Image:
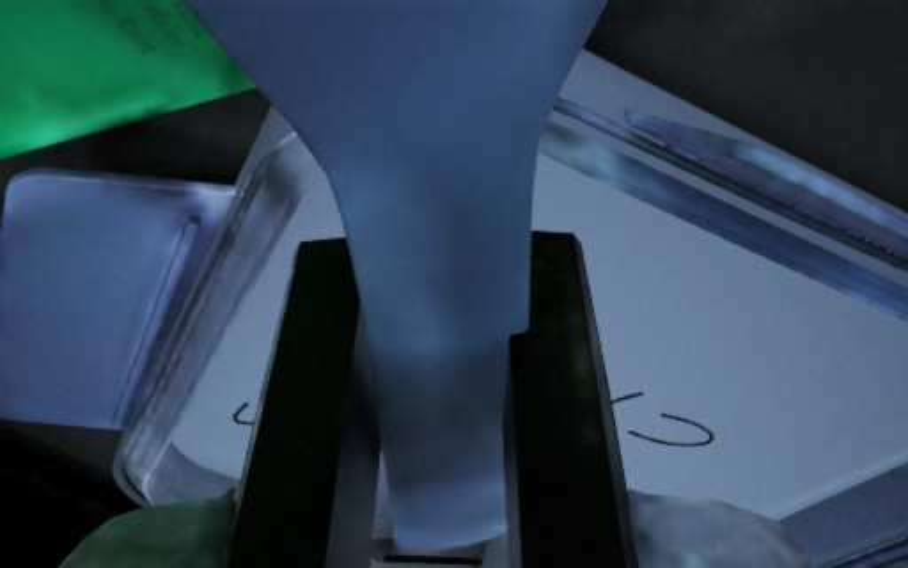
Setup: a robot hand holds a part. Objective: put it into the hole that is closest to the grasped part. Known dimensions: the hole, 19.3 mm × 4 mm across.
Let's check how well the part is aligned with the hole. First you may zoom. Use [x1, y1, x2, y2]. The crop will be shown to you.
[320, 278, 610, 568]
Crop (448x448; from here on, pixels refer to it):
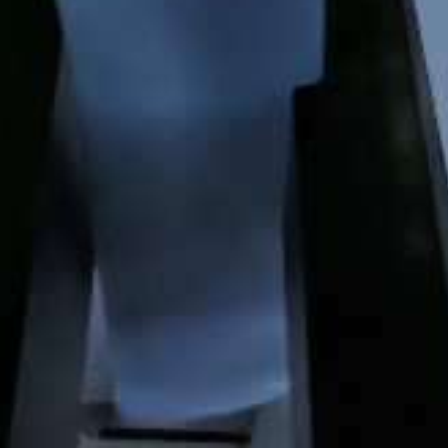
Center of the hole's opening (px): [167, 422]
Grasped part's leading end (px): [209, 404]
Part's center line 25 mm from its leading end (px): [204, 340]
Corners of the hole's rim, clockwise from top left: [80, 400], [256, 406], [255, 444], [78, 437]
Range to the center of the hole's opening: 15.5 cm
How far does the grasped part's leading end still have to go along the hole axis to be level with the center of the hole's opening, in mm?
Can't tell exactly when looking along the axis: about 3 to 20 mm. A side view would settle it.
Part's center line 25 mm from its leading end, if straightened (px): [206, 366]
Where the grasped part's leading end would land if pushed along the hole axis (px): [210, 414]
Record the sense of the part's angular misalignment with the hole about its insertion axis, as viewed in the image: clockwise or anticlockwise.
anticlockwise
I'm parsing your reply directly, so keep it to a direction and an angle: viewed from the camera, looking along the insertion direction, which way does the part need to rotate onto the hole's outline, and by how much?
clockwise 12°
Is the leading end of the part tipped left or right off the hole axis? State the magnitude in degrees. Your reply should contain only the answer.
0 degrees
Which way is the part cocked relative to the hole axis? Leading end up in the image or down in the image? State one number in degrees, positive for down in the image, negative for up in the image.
+5
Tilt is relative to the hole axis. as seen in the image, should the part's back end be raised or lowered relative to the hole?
it should be lowered.
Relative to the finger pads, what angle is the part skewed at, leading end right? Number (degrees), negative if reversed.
0
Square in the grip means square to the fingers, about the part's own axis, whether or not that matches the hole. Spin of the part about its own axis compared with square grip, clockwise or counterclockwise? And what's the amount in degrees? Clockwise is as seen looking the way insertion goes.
10 degrees counterclockwise
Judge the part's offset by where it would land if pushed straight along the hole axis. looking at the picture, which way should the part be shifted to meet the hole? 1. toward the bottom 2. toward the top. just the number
1
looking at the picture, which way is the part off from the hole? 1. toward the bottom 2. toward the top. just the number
2
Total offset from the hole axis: 4.8 mm
